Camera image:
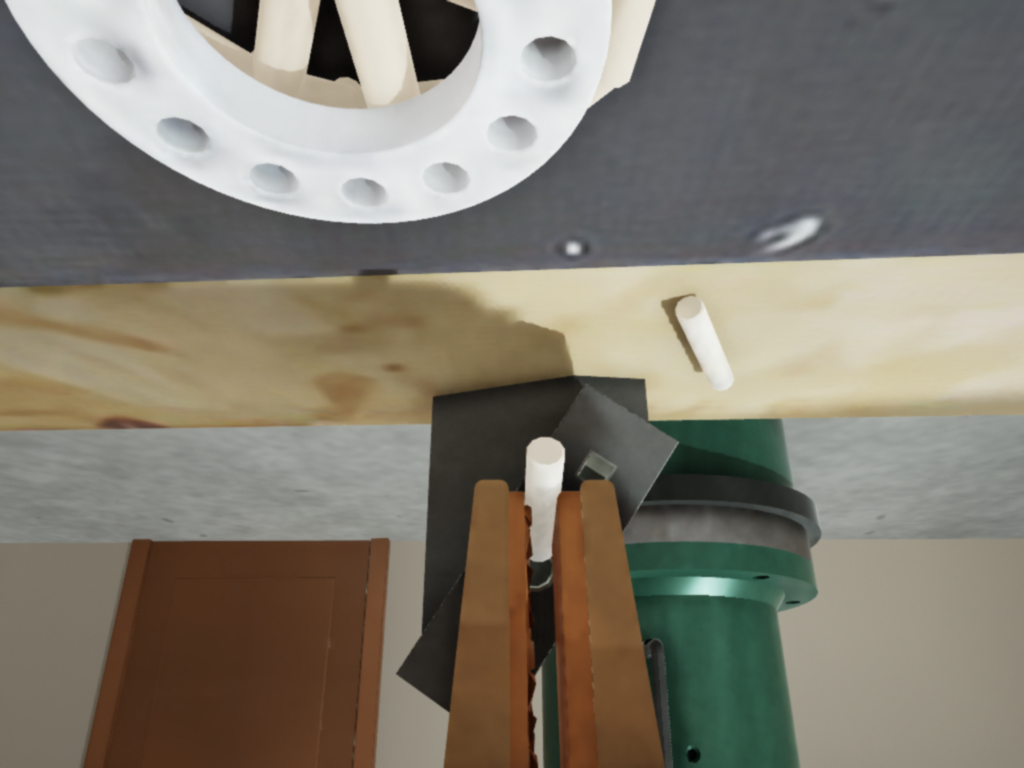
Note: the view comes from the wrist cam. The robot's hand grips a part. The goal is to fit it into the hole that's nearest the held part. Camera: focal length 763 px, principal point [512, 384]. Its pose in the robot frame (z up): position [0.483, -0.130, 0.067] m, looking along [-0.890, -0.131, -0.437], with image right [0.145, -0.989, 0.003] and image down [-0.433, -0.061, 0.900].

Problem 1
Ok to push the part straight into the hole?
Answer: Not yet. Tilt the part's tail end 28° toward the bottom of the picture, pivoting on its leading end. Shift the part 1 mm left and 3 mm toward the bottom of the picture. Then push it straight in.
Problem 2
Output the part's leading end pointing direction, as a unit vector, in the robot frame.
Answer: [-0.95, -0.13, 0.27]
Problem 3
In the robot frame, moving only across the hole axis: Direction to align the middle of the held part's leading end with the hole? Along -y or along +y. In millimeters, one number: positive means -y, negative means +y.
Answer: 0
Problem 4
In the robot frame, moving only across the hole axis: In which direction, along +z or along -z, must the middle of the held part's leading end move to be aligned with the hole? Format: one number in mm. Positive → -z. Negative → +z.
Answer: -3
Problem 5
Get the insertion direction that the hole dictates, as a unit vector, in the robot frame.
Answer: [-0.96, -0.16, -0.21]
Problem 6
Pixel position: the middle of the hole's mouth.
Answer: [534, 567]
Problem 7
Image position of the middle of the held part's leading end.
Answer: [538, 548]
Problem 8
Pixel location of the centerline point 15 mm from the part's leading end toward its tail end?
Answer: [542, 490]
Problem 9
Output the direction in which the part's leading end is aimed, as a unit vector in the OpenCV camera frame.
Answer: [-0.01, 0.66, 0.75]
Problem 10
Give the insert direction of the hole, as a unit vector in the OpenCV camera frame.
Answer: [0.02, 0.24, 0.97]
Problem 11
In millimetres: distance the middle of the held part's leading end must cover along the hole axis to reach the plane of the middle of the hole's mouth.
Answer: Hard to tell when looking along the axis: probably 1 to 14 mm. A side view would help.
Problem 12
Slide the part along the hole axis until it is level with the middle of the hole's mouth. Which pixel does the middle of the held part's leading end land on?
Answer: [538, 549]
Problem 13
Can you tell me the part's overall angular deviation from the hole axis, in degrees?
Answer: 28
